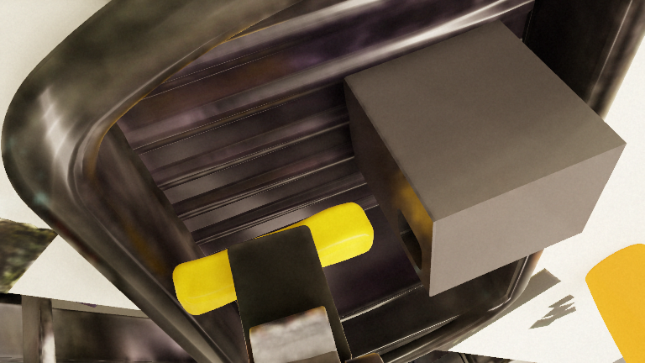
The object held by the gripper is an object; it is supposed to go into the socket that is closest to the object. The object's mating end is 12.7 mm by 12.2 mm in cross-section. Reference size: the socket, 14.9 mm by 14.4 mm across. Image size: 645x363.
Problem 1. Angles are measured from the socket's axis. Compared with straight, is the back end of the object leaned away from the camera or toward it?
Toward the camera
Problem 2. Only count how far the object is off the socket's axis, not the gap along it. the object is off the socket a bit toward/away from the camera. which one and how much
away, 2.4 mm
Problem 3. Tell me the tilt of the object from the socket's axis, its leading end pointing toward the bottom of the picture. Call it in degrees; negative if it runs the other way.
1
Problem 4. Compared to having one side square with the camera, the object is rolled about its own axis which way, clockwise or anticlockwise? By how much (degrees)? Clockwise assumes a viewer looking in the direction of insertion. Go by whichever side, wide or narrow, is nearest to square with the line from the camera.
25° anticlockwise
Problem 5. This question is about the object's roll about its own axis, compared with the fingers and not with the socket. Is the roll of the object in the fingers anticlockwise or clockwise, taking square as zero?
clockwise
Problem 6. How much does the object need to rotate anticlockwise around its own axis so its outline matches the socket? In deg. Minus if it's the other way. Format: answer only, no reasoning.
6
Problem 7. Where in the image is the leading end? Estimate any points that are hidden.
(368, 223)
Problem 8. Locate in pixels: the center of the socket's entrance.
(409, 239)
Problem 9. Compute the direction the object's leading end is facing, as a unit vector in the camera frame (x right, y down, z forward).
[0.93, -0.33, 0.16]
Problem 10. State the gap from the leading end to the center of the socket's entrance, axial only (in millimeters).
8.3
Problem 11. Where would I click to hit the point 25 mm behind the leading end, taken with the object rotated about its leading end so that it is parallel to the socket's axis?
(282, 257)
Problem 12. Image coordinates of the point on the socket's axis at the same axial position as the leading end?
(381, 251)
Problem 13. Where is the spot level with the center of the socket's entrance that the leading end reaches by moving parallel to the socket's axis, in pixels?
(396, 212)
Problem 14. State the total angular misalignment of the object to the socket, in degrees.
4
